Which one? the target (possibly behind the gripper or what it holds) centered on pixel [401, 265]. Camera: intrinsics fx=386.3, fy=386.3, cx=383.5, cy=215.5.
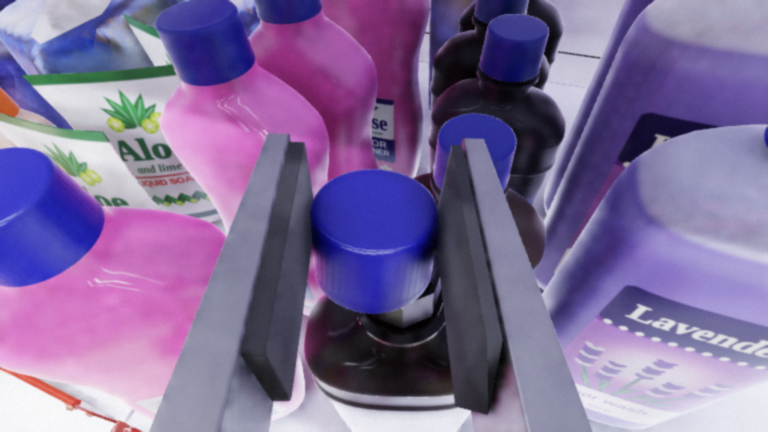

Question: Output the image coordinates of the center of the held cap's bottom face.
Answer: [373, 263]

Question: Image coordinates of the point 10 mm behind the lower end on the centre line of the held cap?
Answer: [374, 234]

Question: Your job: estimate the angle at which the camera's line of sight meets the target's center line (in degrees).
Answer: 31°

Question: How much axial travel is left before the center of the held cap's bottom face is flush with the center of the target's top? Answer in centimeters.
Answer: 1.04 cm

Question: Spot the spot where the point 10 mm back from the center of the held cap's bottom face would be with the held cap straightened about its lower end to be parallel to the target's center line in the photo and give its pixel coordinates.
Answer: [370, 239]

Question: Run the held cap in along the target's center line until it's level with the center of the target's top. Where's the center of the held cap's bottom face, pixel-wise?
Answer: [375, 284]

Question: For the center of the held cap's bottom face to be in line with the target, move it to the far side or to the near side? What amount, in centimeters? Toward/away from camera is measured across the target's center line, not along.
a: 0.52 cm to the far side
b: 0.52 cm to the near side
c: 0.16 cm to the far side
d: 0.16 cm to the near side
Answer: a

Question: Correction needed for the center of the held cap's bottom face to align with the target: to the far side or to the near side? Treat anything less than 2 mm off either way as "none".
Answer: far side

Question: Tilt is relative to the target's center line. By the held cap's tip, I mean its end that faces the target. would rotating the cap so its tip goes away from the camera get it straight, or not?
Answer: yes

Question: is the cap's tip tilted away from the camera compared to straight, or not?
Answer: no

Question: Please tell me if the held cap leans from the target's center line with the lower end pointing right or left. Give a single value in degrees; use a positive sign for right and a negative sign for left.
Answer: -5
